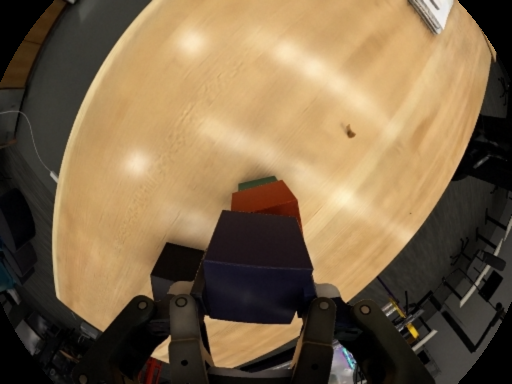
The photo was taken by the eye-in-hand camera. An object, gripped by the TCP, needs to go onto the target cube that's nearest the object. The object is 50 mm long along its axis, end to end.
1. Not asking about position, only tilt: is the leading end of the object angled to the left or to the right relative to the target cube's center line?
Right
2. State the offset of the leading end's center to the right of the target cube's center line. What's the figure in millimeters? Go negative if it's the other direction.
-12.1
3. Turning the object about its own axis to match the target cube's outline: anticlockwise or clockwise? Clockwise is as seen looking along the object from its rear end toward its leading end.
Anticlockwise
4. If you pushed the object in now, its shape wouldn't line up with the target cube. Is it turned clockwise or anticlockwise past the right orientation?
It's turned clockwise past it.
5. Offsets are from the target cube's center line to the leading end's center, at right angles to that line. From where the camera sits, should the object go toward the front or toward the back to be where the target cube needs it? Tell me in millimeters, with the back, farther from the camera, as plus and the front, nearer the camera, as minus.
+3.1 mm
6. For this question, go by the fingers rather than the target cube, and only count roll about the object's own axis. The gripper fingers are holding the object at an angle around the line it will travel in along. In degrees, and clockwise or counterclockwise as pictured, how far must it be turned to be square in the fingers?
5.8 degrees, counterclockwise
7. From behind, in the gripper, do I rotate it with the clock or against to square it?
against
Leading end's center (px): (255, 243)
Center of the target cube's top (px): (271, 237)
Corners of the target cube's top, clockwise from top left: (229, 217), (298, 198), (306, 252), (248, 268)
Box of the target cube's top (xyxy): [229, 198, 306, 268]
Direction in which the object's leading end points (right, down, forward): [0.02, -0.36, 0.93]
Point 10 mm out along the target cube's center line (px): (273, 244)
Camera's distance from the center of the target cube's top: 14.7 cm
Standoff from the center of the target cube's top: 8.6 mm
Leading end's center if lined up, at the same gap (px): (273, 243)
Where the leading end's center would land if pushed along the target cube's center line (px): (254, 237)
